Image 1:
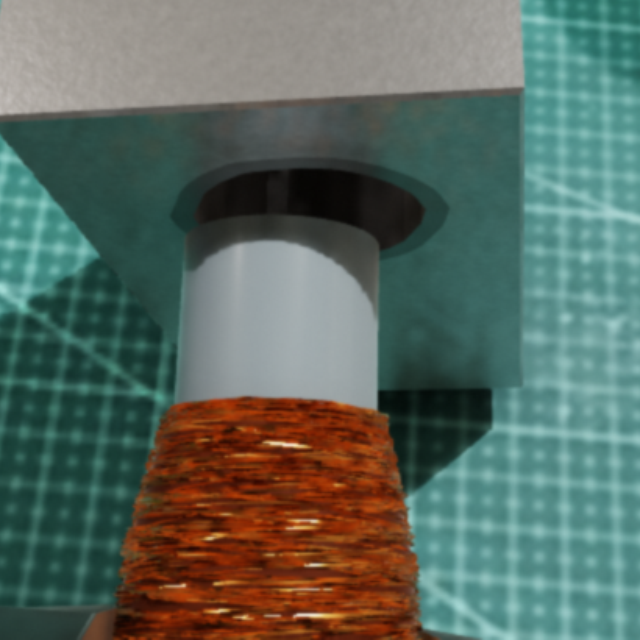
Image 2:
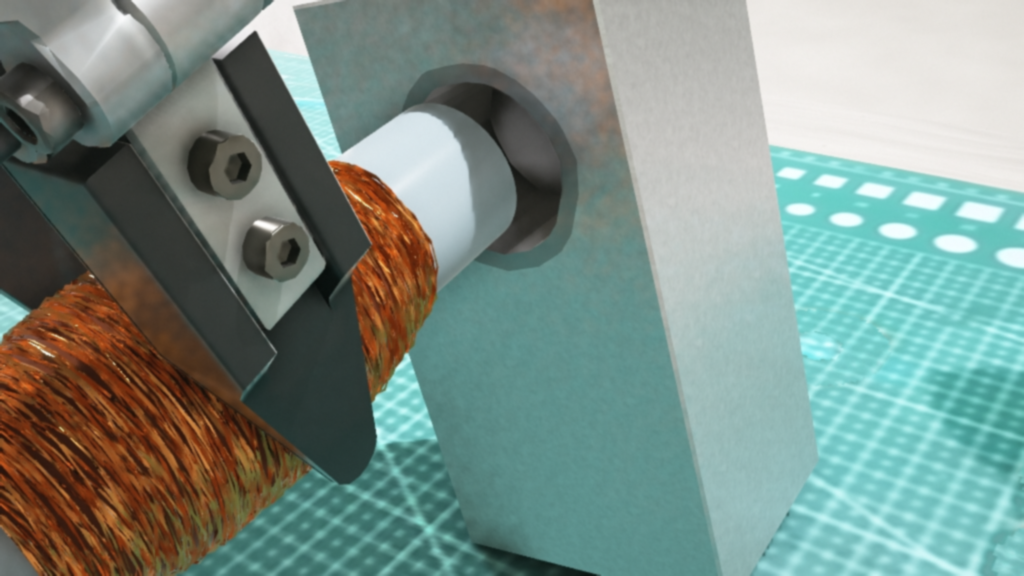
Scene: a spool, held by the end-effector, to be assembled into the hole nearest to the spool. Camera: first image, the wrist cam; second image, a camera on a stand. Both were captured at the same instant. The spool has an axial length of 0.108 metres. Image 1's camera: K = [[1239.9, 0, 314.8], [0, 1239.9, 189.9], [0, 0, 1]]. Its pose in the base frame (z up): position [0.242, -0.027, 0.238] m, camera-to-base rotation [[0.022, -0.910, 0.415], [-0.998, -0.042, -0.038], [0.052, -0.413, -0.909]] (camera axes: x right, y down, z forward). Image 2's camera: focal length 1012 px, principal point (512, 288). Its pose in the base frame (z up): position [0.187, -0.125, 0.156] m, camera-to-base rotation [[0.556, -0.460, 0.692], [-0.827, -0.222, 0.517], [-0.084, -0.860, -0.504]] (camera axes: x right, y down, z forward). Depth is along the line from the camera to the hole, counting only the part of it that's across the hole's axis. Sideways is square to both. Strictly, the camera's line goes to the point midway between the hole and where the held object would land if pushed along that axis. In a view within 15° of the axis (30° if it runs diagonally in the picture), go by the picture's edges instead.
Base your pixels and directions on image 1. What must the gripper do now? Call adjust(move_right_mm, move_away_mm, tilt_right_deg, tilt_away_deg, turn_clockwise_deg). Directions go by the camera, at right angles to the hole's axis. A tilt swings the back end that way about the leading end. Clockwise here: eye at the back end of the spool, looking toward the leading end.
adjust(3.4, 0.4, 0, -5, 0)
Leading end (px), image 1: (282, 244)
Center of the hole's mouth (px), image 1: (309, 216)
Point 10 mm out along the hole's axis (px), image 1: (307, 289)
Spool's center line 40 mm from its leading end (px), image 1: (268, 570)
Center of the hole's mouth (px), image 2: (484, 170)
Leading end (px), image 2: (451, 174)
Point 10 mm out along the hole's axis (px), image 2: (446, 194)
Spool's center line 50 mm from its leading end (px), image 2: (222, 355)
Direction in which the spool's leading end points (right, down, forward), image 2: [0.55, -0.53, 0.64]
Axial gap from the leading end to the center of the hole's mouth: 4.1 mm
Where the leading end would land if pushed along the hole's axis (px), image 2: (466, 165)
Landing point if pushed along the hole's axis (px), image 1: (283, 214)

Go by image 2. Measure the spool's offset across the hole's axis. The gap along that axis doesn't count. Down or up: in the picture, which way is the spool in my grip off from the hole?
up

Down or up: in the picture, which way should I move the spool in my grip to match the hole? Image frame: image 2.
down

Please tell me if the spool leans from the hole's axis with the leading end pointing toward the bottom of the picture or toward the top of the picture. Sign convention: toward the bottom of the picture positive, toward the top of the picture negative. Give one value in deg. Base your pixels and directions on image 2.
-4.1

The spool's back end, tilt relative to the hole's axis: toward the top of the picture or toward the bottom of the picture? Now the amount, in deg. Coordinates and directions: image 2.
Down, 4.1 degrees

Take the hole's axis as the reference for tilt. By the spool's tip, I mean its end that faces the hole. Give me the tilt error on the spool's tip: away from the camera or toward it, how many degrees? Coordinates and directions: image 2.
Toward the camera, 3.1°
